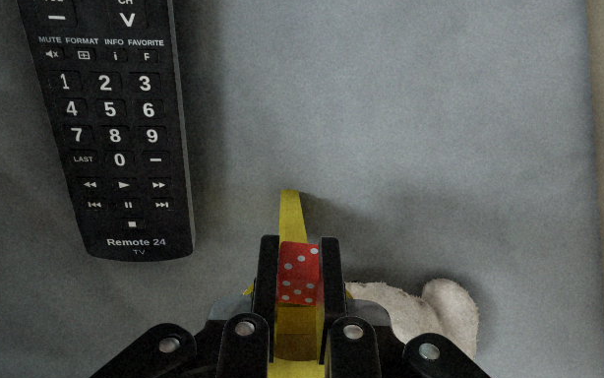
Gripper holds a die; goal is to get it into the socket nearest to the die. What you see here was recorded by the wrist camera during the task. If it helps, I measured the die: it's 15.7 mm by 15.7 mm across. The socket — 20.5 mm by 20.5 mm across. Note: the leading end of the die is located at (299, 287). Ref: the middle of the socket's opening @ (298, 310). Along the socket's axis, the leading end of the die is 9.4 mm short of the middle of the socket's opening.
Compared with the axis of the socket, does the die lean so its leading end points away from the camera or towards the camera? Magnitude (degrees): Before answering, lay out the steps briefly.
Leading end at (299, 287)
10 mm back along its center line: (300, 269)
If it were straight, that would be at (300, 266)
The difference has a component of 2.8 px towards the camera
At about 2.02 px/mm, that's 2.8 / 2.02 = 1.4 mm
Its rear end leans asin(1.4 / 10) = 8° that way, so its leading end points away from the camera
=> away, 8 deg

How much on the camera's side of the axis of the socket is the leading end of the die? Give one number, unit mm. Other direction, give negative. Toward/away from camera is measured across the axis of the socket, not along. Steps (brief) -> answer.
Leading end at (299, 287), socket at (298, 310)
Gap along the axis ≈ 9.4 mm
Pushed straight in, it lands at (297, 305)
Its miss has a component of 4.9 px away from the camera
Scale that way ≈ 2.08 px/mm
Offset = 4.9 / 2.08 = 2.4 mm
=> -2.4

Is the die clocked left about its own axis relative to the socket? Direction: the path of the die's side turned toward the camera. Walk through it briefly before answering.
Across its leading end, its midline runs from (277, 284) to (321, 289)
Matched to the socket, that would run from (277, 287) to (321, 287)
So it's rolled about 9° left
=> yes

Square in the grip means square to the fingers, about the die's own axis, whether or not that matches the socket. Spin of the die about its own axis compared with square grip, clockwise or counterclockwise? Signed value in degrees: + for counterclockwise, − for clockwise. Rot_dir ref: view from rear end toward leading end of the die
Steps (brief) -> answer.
Across its leading end, its midline runs from (277, 284) to (321, 289)
Square in the fingers, that would run from (277, 286) to (321, 288)
So it's rolled about 5° clockwise
=> -5

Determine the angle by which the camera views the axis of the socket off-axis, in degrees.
42 deg

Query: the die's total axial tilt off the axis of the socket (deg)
8 deg
